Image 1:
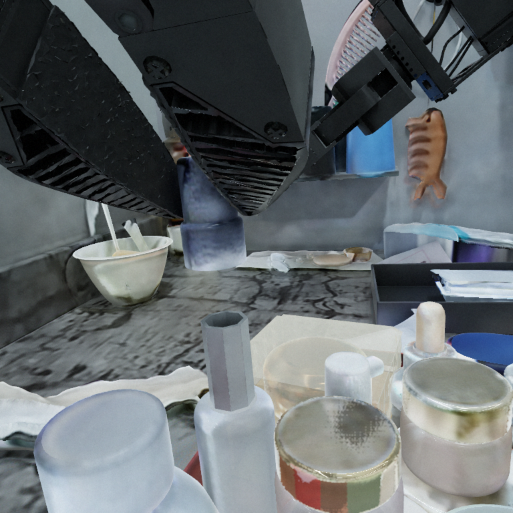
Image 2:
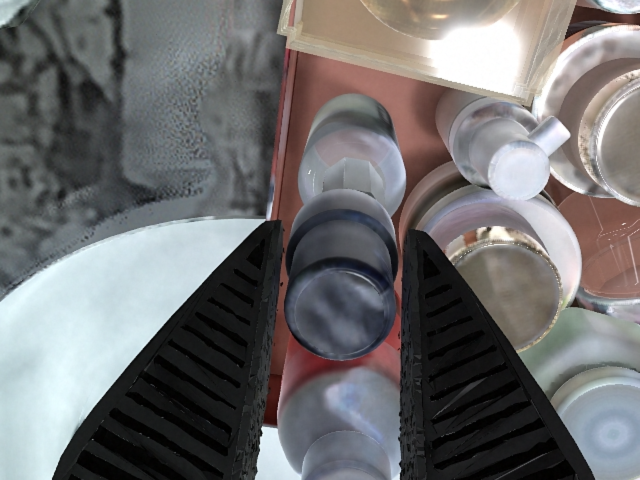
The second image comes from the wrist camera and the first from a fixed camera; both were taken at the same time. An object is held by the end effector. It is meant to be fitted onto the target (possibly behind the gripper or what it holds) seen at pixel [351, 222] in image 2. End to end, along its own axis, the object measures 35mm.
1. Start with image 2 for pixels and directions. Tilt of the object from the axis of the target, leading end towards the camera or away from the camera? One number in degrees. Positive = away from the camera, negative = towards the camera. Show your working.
If it were straight, the object would be seen about 19° from end-on
It's seen about 20° from end-on
Its tail end leans 20 - 19 = 1° away from the camera, so its leading end points towards the camera
Final answer: -1
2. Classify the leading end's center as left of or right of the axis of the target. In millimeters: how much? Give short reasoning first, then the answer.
Leading end at (342, 239), target at (351, 222)
Gap along the axis ≈ 19.9 mm
Pushed straight on, it lands at (344, 210)
Its miss has a component of 7.6 px left
Scale that way ≈ 4.43 px/mm
Offset = 7.6 / 4.43 = 1.7 mm
Final answer: Left, 1.7 mm
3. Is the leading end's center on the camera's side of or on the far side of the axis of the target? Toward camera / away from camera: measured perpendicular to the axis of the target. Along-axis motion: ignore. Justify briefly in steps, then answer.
Image 2: leading end at (342, 239), target at (351, 222)
Image 1: leading end at (216, 261), target at (224, 319)
Let g be the gap along the axis, d the offset away from image 2's camera, and s the offset to the right in image 2
s ≈ -1.7 mm
In image 2 it looks 3.4 mm out along the axis: 0.31 g + 0.95 d + 0.02 s = 3.4
In image 1 it looks 19.6 mm out along the axis: 0.92 g - 0.36 d - 0.14 s = 19.6
Solving: g = 19.9 mm, d = -2.9 mm
Final answer: Camera's side
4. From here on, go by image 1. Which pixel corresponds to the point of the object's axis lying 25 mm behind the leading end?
(207, 187)
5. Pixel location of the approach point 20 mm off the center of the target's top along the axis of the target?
(218, 263)
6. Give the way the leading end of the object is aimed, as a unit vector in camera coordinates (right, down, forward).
[0.08, 0.96, 0.26]
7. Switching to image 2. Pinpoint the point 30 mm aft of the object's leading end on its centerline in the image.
(340, 300)
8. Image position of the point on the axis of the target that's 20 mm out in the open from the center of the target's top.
(350, 252)
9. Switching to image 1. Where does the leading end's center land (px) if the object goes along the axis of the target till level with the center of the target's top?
(222, 316)
